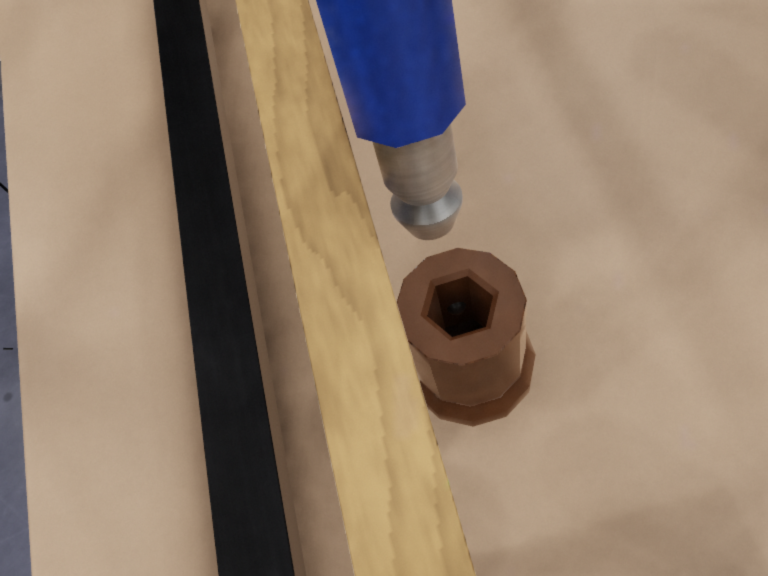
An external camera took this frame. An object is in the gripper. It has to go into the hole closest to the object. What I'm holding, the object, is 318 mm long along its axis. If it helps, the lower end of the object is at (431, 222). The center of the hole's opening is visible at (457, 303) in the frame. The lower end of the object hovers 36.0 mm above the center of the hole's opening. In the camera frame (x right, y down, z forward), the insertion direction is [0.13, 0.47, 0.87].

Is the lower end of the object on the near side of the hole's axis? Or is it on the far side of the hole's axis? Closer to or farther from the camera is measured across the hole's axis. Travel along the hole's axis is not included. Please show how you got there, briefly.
Bottom at (431, 222), hole at (457, 303)
Gap along the axis ≈ 36.0 mm
Pushed straight in, it lands at (441, 314)
Its miss has a component of 9.0 px to the near side
Scale that way ≈ 4.09 px/mm
Offset = 9.0 / 4.09 = 2.2 mm
Answer: Near side

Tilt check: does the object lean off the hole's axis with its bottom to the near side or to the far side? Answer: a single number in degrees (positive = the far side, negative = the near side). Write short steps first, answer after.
Bottom at (431, 222)
30 mm back along its center line: (398, 73)
If it were straight, that would be at (416, 97)
The difference has a component of 28.7 px to the far side
At about 5.44 px/mm, that's 28.7 / 5.44 = 5.3 mm
Its top leans asin(5.3 / 30) = 10° that way, so its bottom points to the near side
Answer: -10

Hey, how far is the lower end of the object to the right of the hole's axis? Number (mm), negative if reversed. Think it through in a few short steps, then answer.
Bottom at (431, 222), hole at (457, 303)
Gap along the axis ≈ 36.0 mm
Pushed straight in, it lands at (441, 314)
Its miss has a component of 16.4 px left
Scale that way ≈ 4.58 px/mm
Offset = 16.4 / 4.58 = 3.6 mm
Answer: -3.6

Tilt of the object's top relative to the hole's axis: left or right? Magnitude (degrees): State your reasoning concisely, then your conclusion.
Bottom at (431, 222)
30 mm back along its center line: (398, 73)
If it were straight, that would be at (416, 97)
The difference has a component of 16.7 px left
At about 7.41 px/mm, that's 16.7 / 7.41 = 2.3 mm
Its top leans asin(2.3 / 30) = 4° that way, so its bottom points right
Answer: 4 degrees left
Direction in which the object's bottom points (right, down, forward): [0.20, 0.61, 0.77]
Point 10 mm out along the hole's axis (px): (455, 282)
